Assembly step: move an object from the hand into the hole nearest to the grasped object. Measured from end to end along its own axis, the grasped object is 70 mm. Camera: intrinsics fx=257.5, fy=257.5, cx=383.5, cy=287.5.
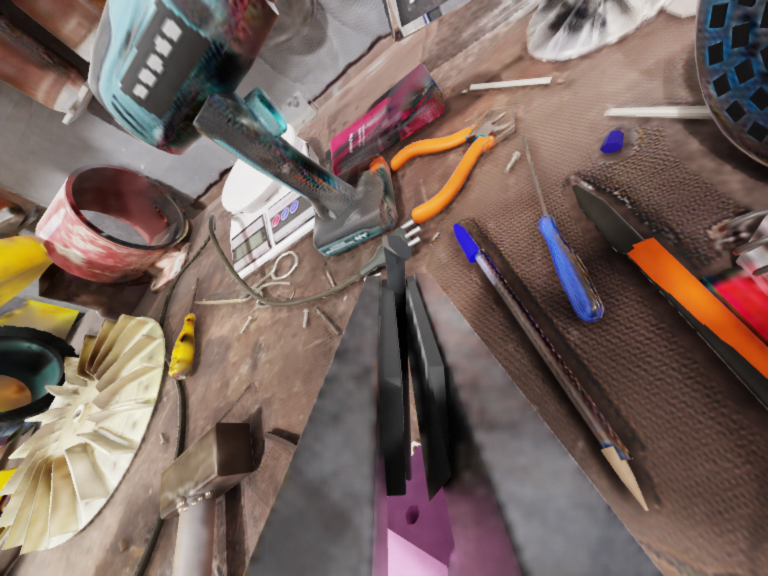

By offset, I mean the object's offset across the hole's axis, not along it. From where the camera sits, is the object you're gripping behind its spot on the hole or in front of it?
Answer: Behind

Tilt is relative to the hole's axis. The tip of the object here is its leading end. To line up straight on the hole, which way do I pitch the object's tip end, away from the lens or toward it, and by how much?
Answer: Toward the lens, 2°
